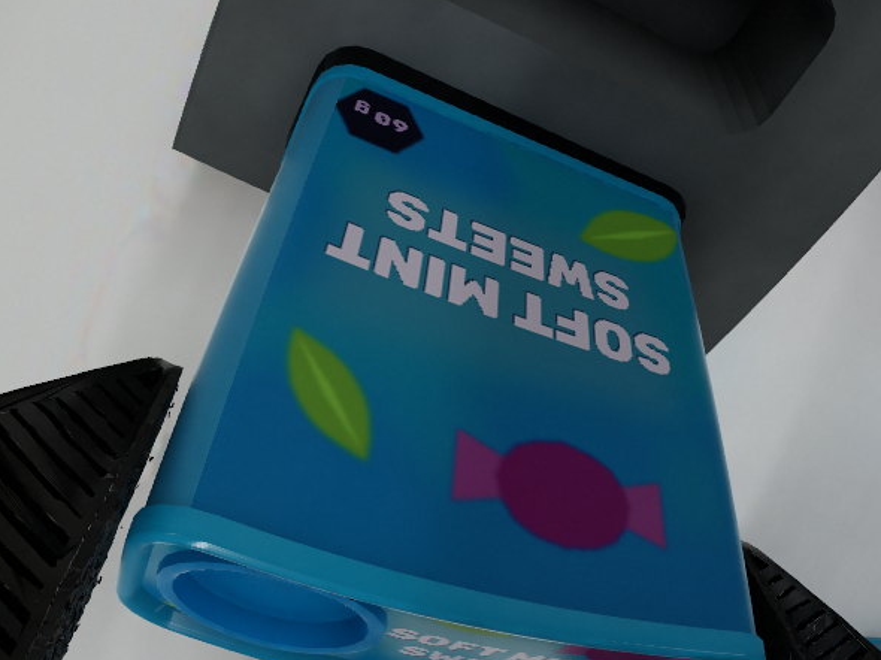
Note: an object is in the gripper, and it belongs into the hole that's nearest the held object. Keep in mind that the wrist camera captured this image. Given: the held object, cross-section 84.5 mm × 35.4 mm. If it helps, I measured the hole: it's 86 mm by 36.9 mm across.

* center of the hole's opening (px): (488, 185)
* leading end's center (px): (483, 197)
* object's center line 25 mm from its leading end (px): (477, 278)
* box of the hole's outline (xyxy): [274, 31, 702, 305]
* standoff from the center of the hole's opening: 1.7 mm
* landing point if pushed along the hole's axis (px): (484, 192)
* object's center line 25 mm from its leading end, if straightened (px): (476, 279)

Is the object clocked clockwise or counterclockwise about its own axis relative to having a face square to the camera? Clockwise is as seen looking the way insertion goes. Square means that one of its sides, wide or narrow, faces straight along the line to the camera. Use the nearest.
clockwise

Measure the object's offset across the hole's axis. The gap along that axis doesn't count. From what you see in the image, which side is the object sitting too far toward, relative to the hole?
The left

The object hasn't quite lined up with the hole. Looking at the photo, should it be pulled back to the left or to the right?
It should be pulled back to the right.

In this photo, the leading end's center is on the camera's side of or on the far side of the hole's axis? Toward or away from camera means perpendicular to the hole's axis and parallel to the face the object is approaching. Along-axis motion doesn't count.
far side

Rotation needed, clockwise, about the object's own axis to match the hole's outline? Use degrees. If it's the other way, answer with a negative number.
1.0

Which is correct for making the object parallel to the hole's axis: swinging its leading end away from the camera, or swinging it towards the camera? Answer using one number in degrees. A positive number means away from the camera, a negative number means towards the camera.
-0.5

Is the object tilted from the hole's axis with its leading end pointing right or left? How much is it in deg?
0.5° left
